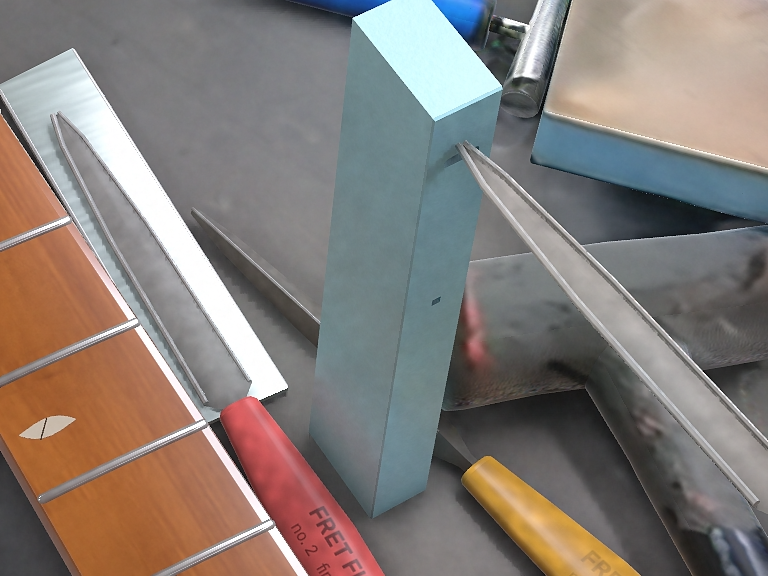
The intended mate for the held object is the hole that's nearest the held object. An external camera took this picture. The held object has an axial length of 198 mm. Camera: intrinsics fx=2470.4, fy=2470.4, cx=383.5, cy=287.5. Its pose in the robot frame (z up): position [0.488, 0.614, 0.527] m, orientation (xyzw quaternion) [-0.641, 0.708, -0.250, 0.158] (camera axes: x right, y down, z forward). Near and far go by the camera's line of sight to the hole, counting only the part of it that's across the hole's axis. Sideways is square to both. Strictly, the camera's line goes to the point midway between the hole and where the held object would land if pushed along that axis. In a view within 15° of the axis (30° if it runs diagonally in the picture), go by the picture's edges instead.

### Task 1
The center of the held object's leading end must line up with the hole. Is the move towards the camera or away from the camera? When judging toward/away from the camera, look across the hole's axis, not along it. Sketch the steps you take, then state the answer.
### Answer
Leading end at [460, 143], hole at [461, 155]
Gap along the axis ≈ 0.5 mm
Pushed straight in, it lands at [459, 142]
Its miss has a component of 12.3 px towards the camera
Scale that way ≈ 2.3 px/mm
Offset = 12.3 / 2.3 = 5.3 mm
Answer: away
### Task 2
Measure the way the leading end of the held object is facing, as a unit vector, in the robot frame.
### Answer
[0.89, 0.44, -0.11]
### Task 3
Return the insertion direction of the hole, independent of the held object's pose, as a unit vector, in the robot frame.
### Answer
[0.90, 0.44, 0.00]
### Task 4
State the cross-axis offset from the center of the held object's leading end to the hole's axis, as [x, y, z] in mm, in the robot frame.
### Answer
[0.6, -1.3, -5.3]
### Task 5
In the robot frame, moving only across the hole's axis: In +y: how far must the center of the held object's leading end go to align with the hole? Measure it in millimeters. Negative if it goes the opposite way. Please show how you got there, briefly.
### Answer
Move right ≈ -1.3 mm, along [0.39, -0.79, 0.47]
Move away from the camera ≈ 5.3 mm, along [0.21, -0.42, -0.88]
y: -1.3 × -0.79 + 5.3 × -0.42 = -1.2 mm
Answer: -1.2
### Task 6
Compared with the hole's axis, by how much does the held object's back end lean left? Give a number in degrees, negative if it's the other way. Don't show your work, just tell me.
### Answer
-3
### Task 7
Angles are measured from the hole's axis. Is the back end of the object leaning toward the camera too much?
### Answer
Yes
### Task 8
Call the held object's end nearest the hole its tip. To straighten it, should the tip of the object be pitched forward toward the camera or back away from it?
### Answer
The tip should be pitched forward toward the camera.
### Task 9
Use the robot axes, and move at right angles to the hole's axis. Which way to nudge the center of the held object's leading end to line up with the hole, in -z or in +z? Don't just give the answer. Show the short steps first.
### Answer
Move right ≈ -1.3 mm, along [0.39, -0.79, 0.47]
Move away from the camera ≈ 5.3 mm, along [0.21, -0.42, -0.88]
z: -1.3 × 0.47 + 5.3 × -0.88 = -5.3 mm
Answer: -z
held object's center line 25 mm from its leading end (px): [536, 226]
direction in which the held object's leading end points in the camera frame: [-0.56, -0.66, 0.51]
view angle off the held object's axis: 58°
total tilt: 6°
